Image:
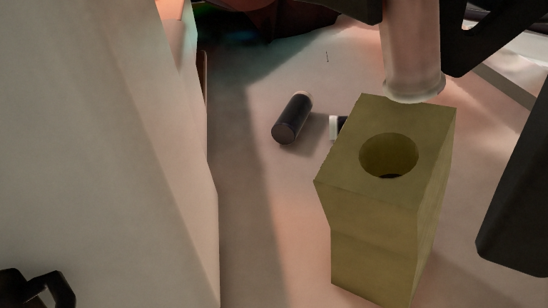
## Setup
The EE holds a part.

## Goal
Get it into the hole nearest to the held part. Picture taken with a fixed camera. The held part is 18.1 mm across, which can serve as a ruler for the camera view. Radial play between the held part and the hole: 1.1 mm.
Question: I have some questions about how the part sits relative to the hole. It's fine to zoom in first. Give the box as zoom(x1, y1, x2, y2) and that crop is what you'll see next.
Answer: zoom(268, 0, 548, 280)
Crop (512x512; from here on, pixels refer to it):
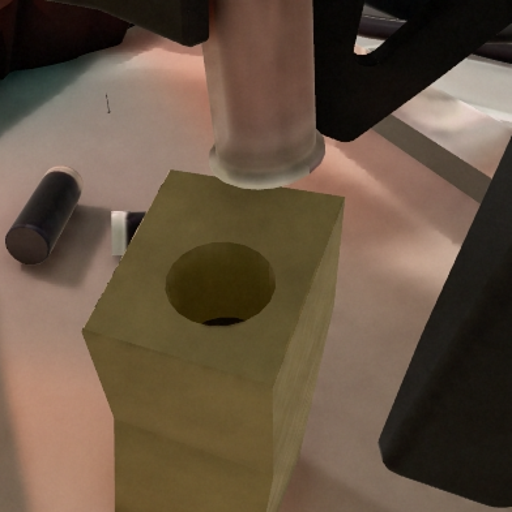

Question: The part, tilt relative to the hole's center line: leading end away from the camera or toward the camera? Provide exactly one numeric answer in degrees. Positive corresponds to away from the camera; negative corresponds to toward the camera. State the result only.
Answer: -9

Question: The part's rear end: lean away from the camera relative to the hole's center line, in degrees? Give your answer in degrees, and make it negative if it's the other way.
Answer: 9

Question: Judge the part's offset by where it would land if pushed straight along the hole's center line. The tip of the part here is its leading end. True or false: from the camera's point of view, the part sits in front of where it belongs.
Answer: False

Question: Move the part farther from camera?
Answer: No

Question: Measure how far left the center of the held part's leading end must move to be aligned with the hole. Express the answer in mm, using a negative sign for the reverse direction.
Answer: 9.2

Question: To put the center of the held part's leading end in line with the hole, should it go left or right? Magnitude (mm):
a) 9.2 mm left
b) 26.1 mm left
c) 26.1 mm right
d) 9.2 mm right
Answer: a

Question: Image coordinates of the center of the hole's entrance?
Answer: [219, 282]

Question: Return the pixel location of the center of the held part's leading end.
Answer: [266, 158]

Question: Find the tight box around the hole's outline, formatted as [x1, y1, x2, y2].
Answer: [165, 242, 275, 325]

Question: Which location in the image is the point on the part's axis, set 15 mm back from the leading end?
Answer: [259, 78]

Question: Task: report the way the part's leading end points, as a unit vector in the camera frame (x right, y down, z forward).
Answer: [0.29, 0.72, 0.63]

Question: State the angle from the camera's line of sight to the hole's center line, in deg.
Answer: 38°

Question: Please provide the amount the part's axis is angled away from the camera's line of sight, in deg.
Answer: 56°

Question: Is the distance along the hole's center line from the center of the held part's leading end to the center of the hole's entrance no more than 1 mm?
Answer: no

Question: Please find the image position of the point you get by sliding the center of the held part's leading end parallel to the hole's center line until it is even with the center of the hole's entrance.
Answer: [267, 253]
